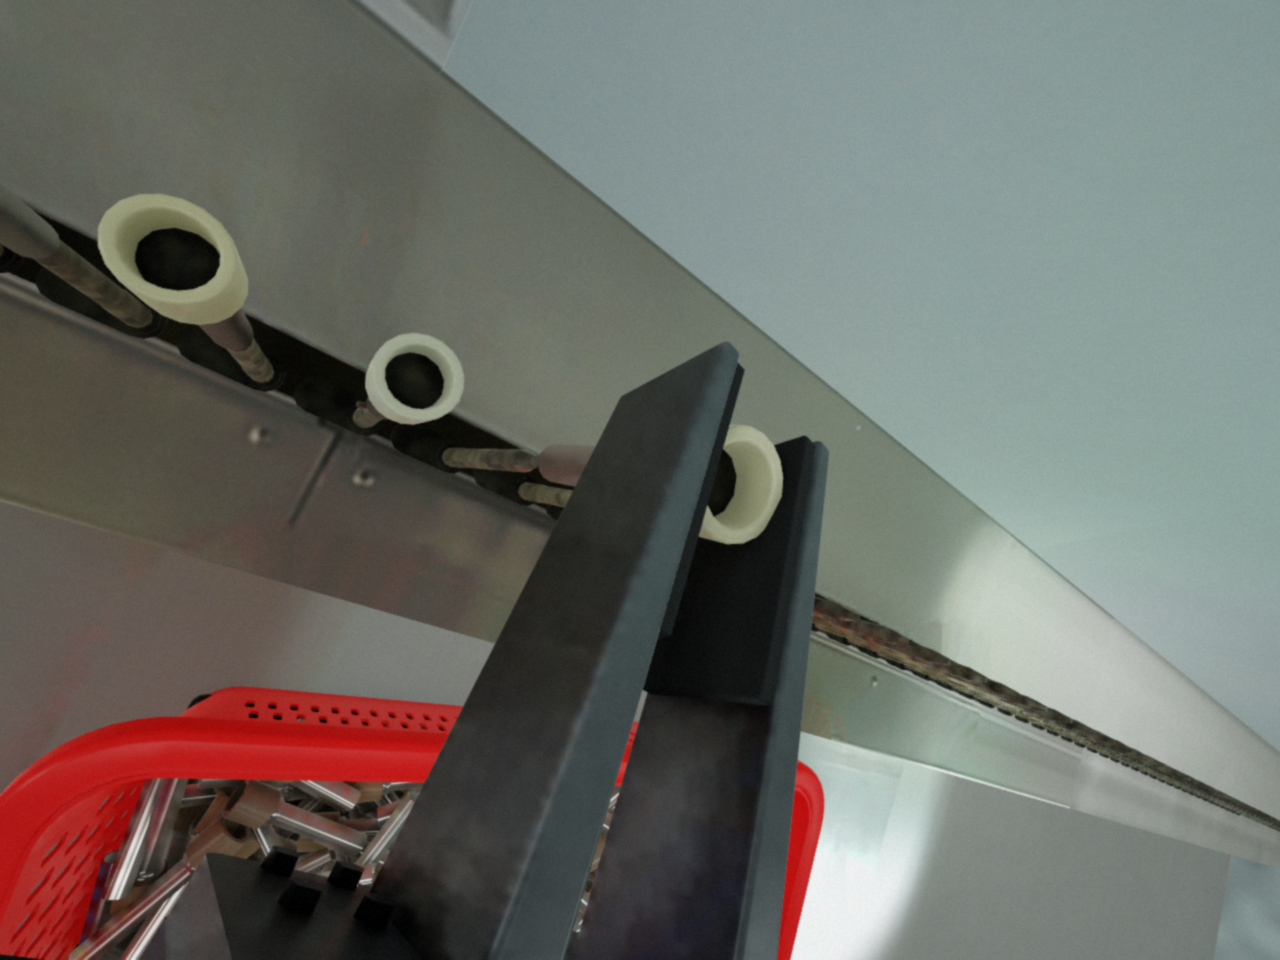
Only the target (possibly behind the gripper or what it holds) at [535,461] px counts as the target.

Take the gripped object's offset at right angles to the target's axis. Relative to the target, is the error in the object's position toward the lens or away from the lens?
Toward the lens
